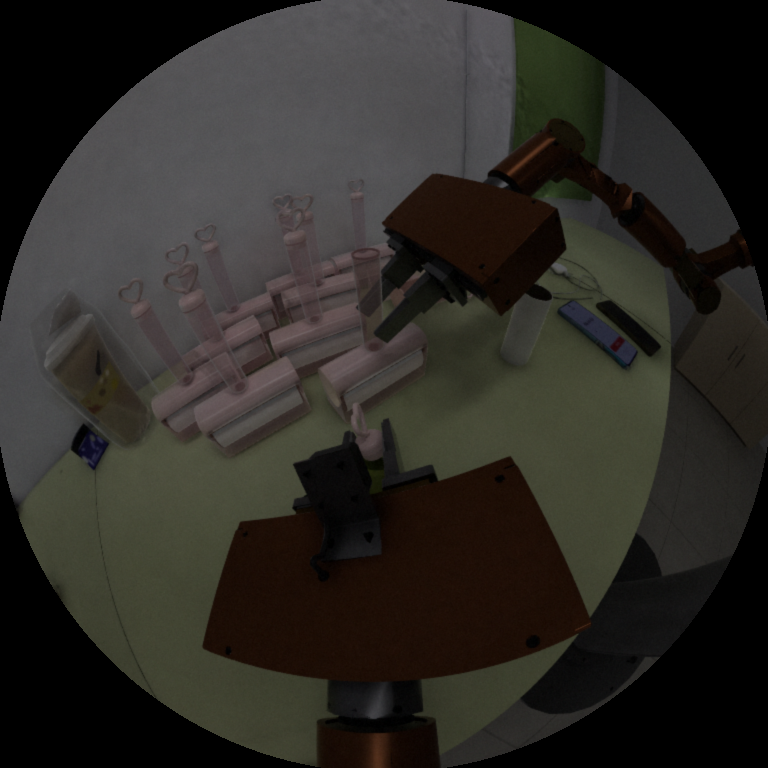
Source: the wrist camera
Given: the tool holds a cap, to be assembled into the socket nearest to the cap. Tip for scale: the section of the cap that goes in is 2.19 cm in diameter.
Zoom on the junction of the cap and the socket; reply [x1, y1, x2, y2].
[320, 360, 440, 480]
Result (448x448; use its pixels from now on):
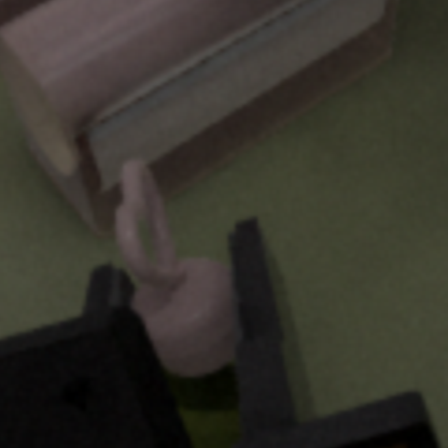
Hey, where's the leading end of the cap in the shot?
(204, 342)
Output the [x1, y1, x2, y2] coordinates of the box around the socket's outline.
[153, 362, 265, 412]
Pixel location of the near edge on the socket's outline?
(209, 412)
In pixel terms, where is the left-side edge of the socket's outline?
(153, 384)
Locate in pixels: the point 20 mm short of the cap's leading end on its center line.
(166, 268)
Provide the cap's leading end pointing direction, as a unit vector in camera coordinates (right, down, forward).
[0.35, 0.83, 0.43]
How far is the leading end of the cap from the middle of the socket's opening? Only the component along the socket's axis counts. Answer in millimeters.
11.3 mm
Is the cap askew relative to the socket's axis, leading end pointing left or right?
right
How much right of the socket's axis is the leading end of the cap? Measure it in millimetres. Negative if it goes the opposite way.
-1.0
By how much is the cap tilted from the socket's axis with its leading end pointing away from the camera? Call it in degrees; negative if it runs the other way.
17
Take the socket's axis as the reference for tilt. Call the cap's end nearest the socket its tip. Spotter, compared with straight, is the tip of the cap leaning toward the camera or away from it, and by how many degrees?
Away from the camera, 17°
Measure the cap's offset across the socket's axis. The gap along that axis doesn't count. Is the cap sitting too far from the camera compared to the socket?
No
